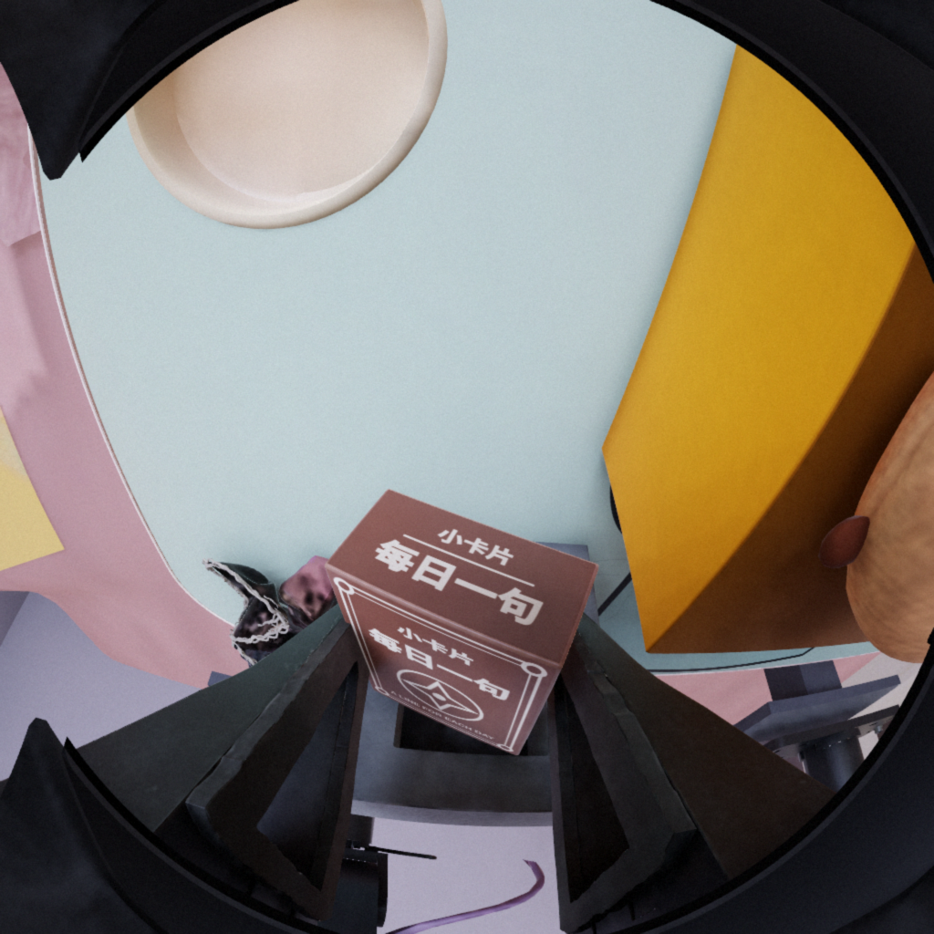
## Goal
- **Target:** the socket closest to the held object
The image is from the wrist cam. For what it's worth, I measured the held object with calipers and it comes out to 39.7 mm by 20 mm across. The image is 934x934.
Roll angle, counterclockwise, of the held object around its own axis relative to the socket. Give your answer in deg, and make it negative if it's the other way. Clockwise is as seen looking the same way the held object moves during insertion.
-23
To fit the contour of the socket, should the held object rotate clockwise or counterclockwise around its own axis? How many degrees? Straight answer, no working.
Counterclockwise, 23°
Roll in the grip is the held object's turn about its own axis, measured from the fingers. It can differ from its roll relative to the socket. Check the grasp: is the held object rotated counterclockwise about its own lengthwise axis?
No
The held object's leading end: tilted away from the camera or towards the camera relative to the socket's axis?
Away
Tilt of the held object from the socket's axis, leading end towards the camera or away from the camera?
Away
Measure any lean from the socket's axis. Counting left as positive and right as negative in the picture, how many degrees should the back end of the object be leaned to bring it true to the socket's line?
-4°
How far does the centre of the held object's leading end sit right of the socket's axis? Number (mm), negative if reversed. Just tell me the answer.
-5.1
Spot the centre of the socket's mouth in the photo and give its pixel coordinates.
(473, 715)
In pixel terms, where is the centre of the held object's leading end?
(460, 691)
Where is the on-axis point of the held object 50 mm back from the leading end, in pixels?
(461, 583)
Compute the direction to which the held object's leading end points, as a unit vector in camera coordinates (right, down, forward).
[-0.02, 0.74, 0.67]
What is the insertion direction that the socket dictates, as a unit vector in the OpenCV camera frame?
[-0.09, 0.75, 0.66]
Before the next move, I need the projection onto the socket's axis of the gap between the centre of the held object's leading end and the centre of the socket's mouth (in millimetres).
19.3 mm
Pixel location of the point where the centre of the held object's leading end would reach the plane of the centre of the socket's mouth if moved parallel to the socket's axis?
(455, 714)
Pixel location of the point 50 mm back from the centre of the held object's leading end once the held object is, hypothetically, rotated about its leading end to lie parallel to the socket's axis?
(483, 581)
